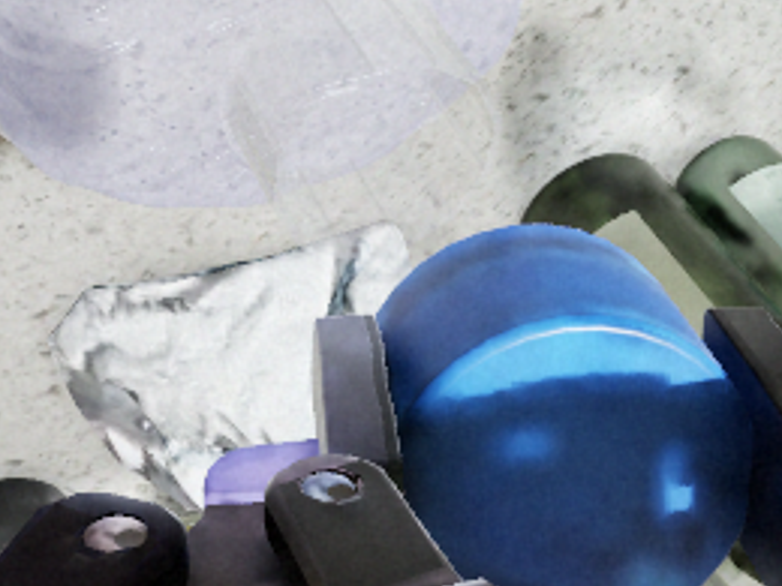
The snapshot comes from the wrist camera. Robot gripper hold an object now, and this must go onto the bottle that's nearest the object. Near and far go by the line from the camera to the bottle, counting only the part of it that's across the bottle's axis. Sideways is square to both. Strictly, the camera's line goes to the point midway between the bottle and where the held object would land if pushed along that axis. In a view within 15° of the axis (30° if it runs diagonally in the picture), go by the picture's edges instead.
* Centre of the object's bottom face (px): [518, 372]
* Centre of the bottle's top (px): [389, 164]
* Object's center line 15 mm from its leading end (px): [546, 436]
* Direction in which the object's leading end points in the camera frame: [-0.07, -0.33, 0.94]
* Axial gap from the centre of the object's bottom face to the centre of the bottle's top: 38 mm
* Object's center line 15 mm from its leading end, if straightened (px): [577, 462]
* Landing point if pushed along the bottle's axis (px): [398, 188]

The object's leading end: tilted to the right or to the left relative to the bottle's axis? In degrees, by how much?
5 deg right

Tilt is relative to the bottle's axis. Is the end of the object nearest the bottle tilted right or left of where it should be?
right

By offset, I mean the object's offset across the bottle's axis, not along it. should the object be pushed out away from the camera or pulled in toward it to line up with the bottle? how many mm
pulled in toward the camera, 5 mm

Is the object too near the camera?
No

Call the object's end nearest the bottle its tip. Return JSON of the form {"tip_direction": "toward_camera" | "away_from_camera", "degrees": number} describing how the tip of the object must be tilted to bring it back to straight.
{"tip_direction": "toward_camera", "degrees": 25}

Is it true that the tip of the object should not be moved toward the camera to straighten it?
No
